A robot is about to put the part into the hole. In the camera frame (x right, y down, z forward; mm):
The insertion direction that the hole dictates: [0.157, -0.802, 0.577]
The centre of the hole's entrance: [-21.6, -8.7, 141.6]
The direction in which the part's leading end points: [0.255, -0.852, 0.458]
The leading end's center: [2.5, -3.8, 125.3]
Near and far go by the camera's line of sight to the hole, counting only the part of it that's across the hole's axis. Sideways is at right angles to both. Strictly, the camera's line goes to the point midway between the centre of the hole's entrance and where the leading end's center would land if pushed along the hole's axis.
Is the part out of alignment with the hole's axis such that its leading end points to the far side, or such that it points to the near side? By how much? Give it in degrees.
8° to the near side

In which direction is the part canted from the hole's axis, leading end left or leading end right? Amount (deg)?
4° right

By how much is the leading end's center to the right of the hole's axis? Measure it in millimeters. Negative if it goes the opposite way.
23.1

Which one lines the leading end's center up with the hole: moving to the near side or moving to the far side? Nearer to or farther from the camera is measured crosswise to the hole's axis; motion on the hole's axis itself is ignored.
far side
